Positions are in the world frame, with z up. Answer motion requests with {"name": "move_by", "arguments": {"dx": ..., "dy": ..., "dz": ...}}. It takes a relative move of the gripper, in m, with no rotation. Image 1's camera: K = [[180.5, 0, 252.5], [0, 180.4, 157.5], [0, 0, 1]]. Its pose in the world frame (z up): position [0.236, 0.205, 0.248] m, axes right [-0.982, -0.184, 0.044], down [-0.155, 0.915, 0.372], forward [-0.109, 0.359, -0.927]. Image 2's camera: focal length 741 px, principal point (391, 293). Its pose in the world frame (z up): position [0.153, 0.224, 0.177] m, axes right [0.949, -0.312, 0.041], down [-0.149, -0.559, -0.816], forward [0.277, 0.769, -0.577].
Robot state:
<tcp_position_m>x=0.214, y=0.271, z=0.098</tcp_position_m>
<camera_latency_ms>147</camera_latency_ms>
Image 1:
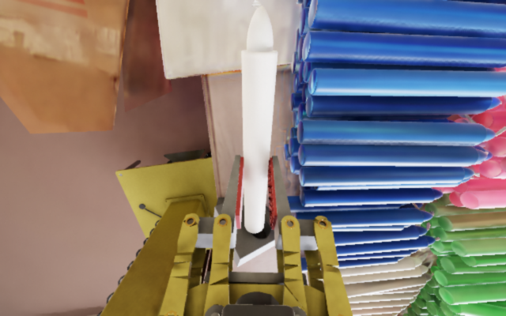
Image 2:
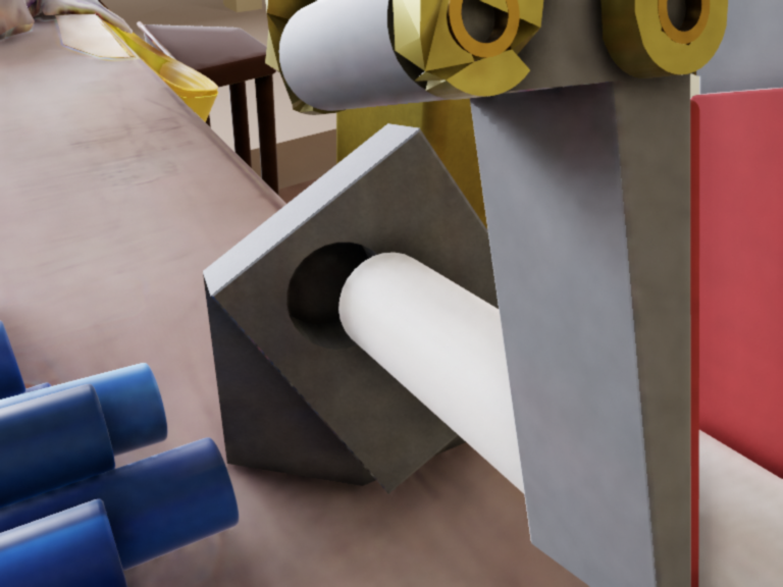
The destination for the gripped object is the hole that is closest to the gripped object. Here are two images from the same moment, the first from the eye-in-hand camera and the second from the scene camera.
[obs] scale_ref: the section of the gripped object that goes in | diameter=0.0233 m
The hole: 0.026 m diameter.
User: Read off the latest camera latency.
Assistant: 147 ms
